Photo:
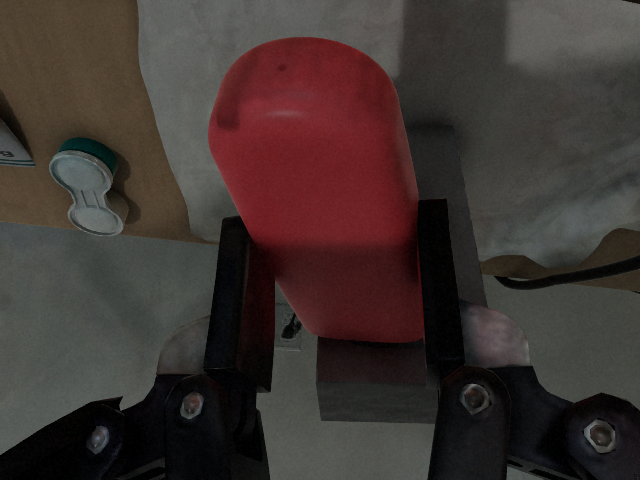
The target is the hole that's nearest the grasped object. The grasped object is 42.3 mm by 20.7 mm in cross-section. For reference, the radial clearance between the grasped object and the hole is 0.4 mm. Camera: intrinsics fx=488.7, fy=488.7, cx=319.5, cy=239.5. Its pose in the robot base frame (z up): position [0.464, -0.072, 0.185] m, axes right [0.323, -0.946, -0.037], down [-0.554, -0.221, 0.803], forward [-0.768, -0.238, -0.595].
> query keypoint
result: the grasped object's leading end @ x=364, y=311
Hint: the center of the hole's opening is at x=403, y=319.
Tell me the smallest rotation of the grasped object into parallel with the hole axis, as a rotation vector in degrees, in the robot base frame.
[-3, 7, -9]
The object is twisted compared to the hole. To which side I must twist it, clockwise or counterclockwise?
Counterclockwise
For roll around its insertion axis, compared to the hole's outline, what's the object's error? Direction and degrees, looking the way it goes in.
Clockwise 7°
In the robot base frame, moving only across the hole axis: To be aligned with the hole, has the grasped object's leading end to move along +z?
No
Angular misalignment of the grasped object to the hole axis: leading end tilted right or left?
Right
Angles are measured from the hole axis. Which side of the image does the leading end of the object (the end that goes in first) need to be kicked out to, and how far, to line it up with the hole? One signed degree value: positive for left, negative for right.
8°
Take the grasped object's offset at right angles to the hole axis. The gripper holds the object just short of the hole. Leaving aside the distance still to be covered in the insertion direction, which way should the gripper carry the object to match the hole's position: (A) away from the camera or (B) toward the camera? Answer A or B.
A
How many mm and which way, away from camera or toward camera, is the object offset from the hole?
3.3 mm toward the camera.
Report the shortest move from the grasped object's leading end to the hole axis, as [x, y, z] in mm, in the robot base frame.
[5.1, -12.9, -1.2]
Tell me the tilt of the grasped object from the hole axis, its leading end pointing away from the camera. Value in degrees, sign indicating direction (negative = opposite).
8
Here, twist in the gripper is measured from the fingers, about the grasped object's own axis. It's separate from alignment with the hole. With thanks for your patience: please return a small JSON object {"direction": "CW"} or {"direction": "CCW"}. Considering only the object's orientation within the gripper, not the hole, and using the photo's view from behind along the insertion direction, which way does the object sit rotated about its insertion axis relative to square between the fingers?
{"direction": "CW"}
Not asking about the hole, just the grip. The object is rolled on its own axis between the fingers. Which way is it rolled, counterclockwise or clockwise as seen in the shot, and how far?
Clockwise, 7°
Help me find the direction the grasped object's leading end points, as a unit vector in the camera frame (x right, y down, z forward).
[0.20, 0.49, 0.85]
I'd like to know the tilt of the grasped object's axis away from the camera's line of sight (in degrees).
22°
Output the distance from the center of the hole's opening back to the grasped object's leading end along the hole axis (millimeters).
8.0 mm
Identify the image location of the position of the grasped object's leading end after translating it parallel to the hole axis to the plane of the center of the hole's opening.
x=364, y=322
